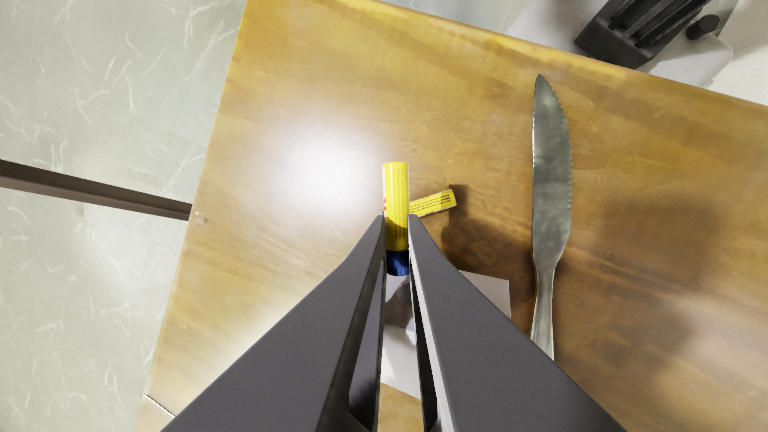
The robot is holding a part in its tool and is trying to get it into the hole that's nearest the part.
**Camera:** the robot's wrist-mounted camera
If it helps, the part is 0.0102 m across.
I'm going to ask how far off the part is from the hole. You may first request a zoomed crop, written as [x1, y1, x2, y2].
[340, 150, 510, 320]
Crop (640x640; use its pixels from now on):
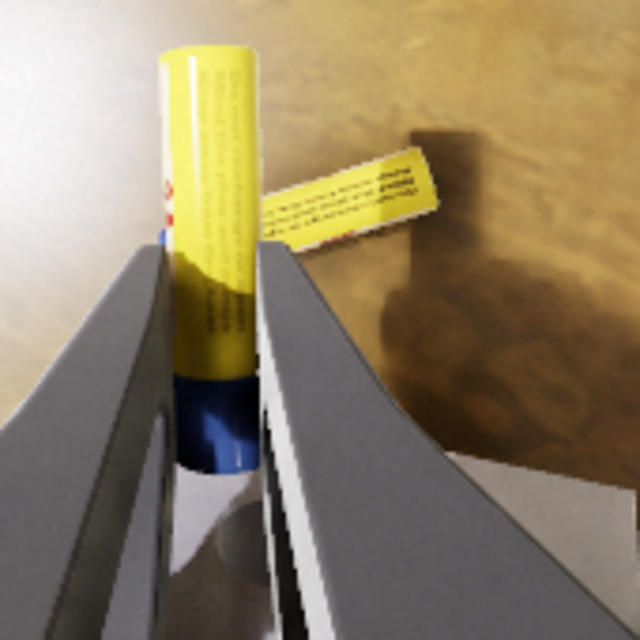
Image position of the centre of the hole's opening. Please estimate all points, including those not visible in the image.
(275, 540)
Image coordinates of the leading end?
(222, 468)
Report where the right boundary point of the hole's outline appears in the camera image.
(335, 541)
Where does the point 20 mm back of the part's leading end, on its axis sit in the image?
(216, 283)
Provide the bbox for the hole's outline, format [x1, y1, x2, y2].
[216, 499, 335, 588]
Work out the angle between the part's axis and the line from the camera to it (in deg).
70
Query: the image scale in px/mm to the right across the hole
8.9
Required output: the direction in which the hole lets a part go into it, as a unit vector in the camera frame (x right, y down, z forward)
[0.06, 0.90, 0.44]
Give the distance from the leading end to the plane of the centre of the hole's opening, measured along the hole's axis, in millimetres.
11.1
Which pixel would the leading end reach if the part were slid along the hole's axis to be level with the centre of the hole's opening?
(225, 545)
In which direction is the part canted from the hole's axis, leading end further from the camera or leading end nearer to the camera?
nearer
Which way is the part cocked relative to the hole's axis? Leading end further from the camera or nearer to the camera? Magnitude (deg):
21° nearer
